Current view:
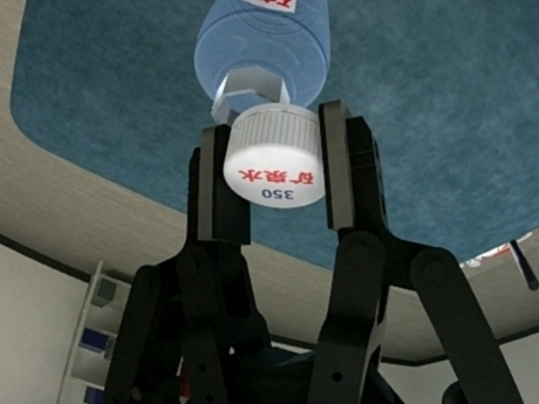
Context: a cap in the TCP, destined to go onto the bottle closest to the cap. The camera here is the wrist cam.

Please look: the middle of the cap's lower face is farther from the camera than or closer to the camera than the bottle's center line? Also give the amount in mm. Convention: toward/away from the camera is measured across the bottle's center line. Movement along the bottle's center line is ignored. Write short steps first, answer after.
Leading end at [282, 138], bottle at [248, 118]
Gap along the axis ≈ 12.6 mm
Pushed straight on, it lands at [285, 112]
Its miss has a component of 12.2 px closer to the camera
Scale that way ≈ 2.07 px/mm
Offset = 12.2 / 2.07 = 5.9 mm
Final answer: closer, 5.9 mm

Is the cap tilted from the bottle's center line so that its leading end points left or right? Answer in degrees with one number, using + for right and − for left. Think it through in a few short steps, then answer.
Leading end at [282, 138]
10 mm back along its center line: [278, 163]
If it were straight, that would be at [279, 162]
The difference has a component of 0.0 px left
At about 3.27 px/mm, that's 0.0 / 3.27 = 0.0 mm
Its back end leans asin(0.0 / 10) = 0° that way
Final answer: 0

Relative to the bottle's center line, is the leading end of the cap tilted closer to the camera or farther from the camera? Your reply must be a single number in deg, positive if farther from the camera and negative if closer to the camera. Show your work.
Leading end at [282, 138]
10 mm back along its center line: [278, 163]
If it were straight, that would be at [279, 162]
The difference has a component of 1.3 px farther from the camera
At about 2.09 px/mm, that's 1.3 / 2.09 = 0.6 mm
Its back end leans asin(0.6 / 10) = 3° that way, so its leading end points closer to the camera
Final answer: -3

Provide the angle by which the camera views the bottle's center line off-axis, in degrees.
45°

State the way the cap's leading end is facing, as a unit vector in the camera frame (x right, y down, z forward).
[0.10, -0.79, 0.60]
